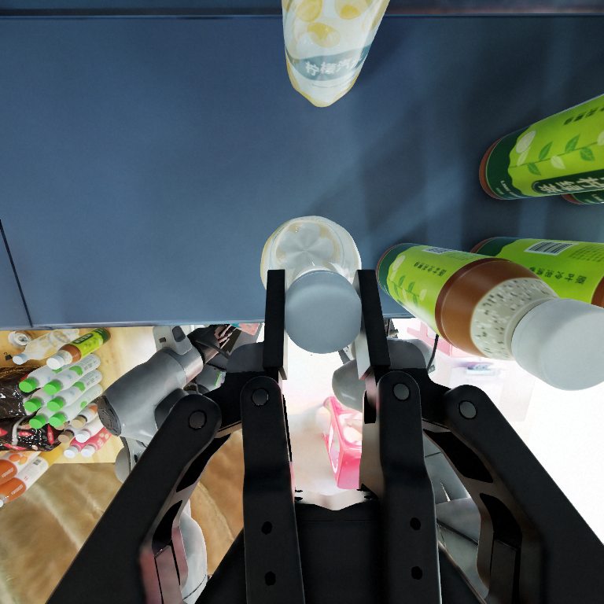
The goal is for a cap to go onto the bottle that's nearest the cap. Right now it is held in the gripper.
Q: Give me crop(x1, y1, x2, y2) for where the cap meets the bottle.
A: crop(240, 250, 360, 370)
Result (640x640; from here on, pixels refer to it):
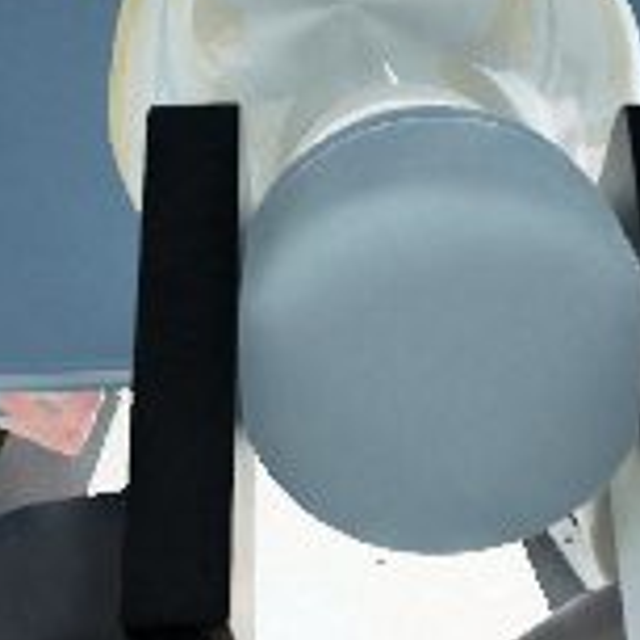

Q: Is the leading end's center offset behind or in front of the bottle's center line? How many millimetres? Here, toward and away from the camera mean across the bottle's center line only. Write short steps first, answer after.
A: Leading end at [428, 293], bottle at [414, 241]
Gap along the axis ≈ 4.6 mm
Pushed straight on, it lands at [424, 276]
Its miss has a component of 35.6 px away from the viewer
Scale that way ≈ 12.09 px/mm
Offset = 35.6 / 12.09 = 2.9 mm
So: behind, 2.9 mm

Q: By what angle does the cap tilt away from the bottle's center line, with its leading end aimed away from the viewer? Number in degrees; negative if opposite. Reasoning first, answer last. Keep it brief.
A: Leading end at [428, 293]
10 mm back along its center line: [441, 348]
If it were straight, that would be at [439, 336]
The difference has a component of 12.3 px away from the viewer
At about 13.43 px/mm, that's 12.3 / 13.43 = 0.9 mm
Its tail end leans asin(0.9 / 10) = 5° that way, so its leading end points toward the viewer
So: -5
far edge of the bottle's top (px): [448, 384]
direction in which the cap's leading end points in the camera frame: [-0.02, -0.38, 0.93]
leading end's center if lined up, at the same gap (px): [418, 257]
